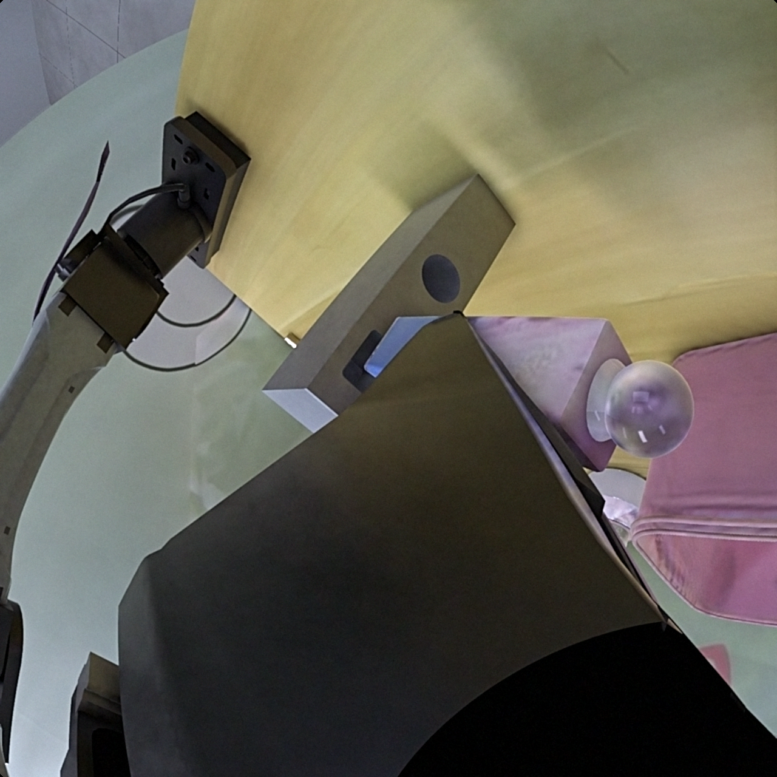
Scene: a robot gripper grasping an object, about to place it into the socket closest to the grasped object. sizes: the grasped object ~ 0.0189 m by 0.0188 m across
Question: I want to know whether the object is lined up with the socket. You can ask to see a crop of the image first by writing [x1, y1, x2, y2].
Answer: [270, 190, 600, 520]
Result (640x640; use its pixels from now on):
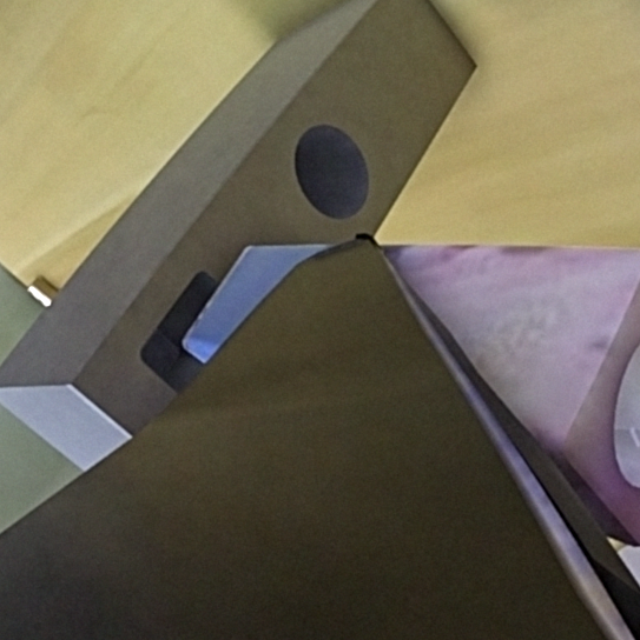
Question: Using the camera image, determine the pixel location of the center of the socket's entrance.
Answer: (209, 348)
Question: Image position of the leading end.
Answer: (257, 328)
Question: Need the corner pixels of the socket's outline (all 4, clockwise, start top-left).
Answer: (201, 266), (275, 342), (218, 430), (135, 355)
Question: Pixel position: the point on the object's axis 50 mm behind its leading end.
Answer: (498, 374)
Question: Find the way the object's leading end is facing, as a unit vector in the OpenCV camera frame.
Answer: [-0.43, -0.15, 0.89]
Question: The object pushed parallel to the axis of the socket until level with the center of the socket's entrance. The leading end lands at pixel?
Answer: (214, 334)
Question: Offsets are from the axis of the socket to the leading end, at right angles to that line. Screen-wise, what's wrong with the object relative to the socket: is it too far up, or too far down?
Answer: It's too far up on the screen.
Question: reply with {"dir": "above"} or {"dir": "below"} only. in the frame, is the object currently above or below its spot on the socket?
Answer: {"dir": "above"}
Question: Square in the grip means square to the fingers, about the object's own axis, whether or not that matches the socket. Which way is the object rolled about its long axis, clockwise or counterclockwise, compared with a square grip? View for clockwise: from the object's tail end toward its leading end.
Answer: Counterclockwise
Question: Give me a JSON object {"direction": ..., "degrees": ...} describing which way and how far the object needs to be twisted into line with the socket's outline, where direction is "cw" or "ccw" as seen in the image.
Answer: {"direction": "cw", "degrees": 6}
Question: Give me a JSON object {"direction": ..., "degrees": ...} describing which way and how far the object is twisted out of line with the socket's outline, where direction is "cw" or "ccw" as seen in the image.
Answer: {"direction": "ccw", "degrees": 6}
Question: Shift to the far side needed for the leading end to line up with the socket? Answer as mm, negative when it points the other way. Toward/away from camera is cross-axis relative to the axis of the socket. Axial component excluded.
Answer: -1.3
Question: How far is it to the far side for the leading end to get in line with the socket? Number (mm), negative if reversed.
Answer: -1.3
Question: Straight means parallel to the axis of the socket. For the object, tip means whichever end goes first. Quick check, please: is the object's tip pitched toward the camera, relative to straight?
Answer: No
